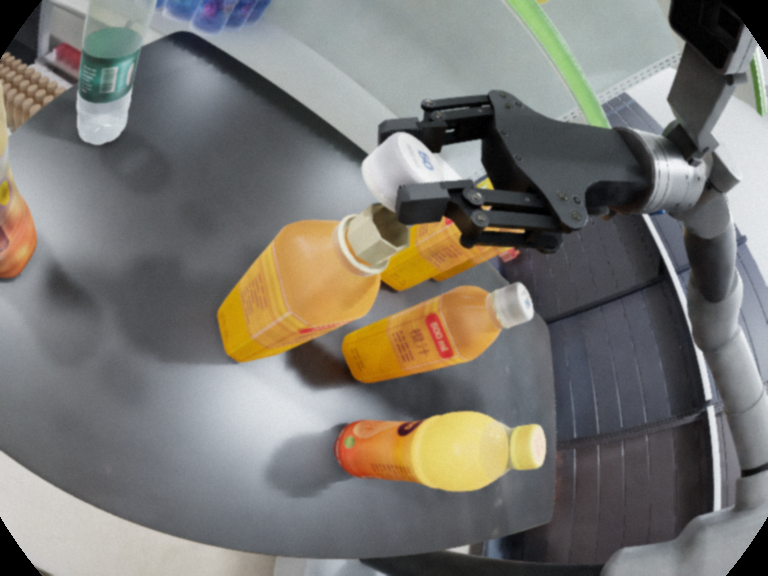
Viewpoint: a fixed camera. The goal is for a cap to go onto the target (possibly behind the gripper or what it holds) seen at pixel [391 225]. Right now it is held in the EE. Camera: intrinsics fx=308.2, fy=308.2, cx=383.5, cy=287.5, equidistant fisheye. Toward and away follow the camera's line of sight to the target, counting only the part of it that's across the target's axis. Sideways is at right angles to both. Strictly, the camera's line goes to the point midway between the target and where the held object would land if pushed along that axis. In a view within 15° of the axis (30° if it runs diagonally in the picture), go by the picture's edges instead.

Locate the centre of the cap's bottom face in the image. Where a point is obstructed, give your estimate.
(389, 184)
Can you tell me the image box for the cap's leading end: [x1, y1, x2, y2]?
[361, 156, 414, 214]
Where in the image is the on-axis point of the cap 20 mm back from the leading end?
(420, 159)
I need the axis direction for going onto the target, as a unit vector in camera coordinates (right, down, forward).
[-0.66, 0.34, 0.67]
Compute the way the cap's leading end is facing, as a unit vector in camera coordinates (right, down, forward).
[-0.66, 0.35, 0.67]
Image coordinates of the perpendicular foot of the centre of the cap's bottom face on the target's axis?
(405, 215)
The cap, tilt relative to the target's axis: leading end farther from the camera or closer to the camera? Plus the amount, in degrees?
Farther, 0.1°
